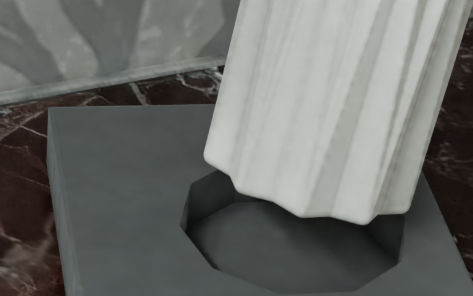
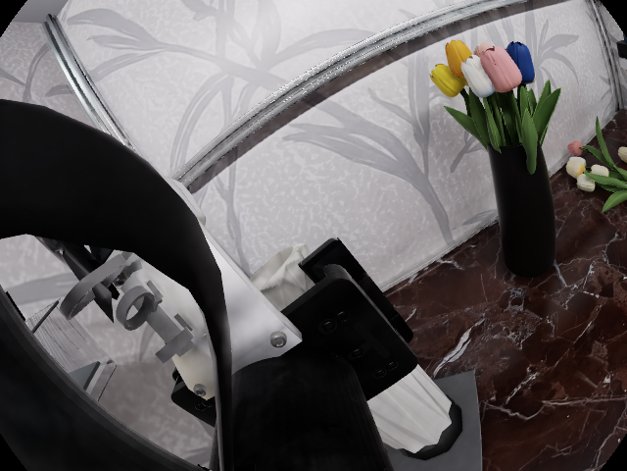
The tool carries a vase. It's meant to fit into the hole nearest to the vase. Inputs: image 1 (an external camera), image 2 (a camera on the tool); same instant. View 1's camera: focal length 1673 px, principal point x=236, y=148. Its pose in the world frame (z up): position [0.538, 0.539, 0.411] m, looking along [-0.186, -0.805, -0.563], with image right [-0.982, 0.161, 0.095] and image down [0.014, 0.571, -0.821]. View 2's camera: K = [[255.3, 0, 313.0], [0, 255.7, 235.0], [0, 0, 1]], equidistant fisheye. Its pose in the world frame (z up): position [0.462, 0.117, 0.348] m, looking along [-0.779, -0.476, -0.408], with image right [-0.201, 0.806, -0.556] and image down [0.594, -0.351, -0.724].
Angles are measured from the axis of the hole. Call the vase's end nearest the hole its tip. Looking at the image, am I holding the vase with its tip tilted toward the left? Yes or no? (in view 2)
No

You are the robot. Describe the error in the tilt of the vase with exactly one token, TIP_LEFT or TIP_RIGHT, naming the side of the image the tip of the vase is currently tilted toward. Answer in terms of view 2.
TIP_RIGHT

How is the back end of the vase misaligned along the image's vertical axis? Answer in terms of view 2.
Tilted up

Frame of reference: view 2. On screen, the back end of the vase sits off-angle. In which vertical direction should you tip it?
Down

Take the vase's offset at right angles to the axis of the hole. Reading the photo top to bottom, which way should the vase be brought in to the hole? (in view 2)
Toward the bottom
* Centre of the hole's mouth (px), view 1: x=294, y=221
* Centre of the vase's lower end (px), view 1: x=306, y=176
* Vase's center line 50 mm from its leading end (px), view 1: x=339, y=55
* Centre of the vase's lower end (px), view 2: x=419, y=420
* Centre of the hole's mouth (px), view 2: x=426, y=425
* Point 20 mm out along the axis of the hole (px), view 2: x=422, y=422
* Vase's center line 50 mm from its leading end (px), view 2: x=399, y=404
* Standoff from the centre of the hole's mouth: 18 mm
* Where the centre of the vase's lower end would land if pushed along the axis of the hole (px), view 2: x=423, y=423
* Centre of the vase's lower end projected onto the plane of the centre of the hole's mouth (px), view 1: x=300, y=214
